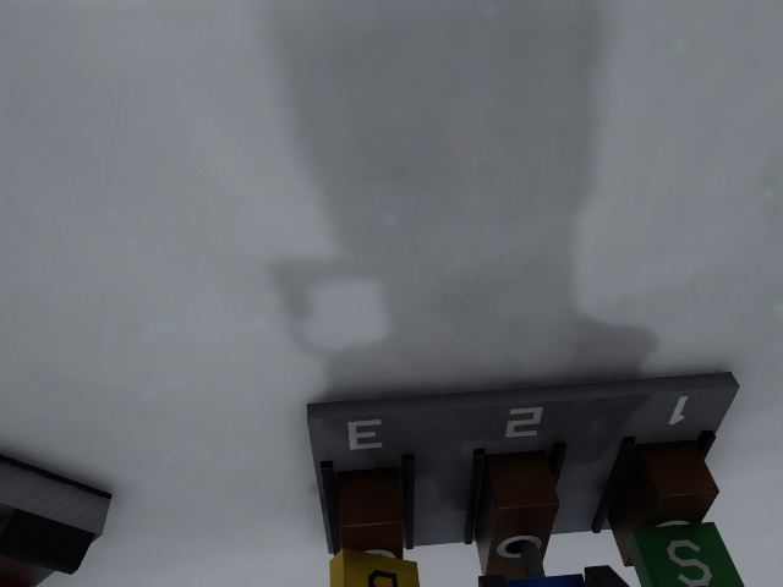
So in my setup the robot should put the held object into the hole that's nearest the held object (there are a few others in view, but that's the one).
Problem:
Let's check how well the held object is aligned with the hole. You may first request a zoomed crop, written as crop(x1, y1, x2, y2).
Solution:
crop(460, 457, 590, 587)
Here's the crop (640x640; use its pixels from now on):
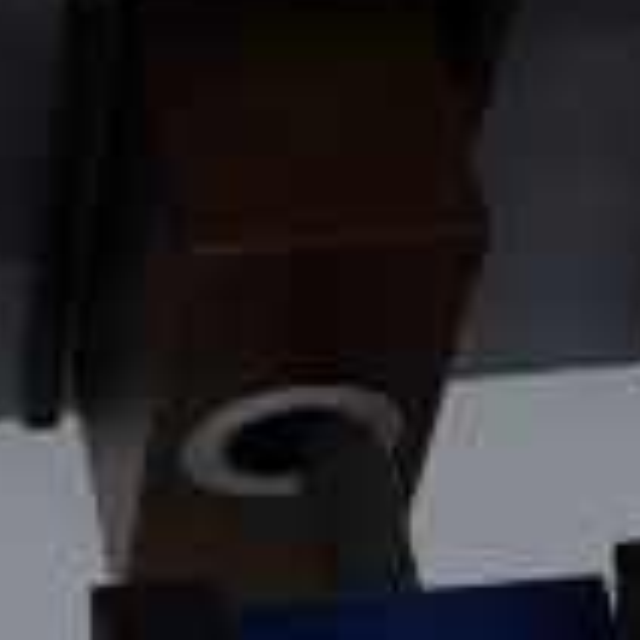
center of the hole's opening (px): (292, 441)
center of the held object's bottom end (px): (336, 429)
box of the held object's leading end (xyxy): [294, 414, 378, 444]
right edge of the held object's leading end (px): (378, 422)
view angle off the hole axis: 64.5°
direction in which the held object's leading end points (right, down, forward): [-0.08, -0.76, 0.64]
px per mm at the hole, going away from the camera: 7.5
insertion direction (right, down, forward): [-0.08, -0.67, 0.74]

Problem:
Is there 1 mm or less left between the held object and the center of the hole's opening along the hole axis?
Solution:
yes
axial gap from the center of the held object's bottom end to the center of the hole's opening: 1 mm
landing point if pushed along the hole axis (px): (334, 420)
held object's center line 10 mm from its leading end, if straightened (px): (375, 588)

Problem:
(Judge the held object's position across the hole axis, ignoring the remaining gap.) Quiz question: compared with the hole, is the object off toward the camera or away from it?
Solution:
Toward it

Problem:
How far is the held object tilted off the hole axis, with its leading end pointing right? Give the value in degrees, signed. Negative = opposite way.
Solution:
2.0

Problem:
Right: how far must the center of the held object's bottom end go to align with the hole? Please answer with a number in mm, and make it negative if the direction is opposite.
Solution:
-3
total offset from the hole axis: 3 mm
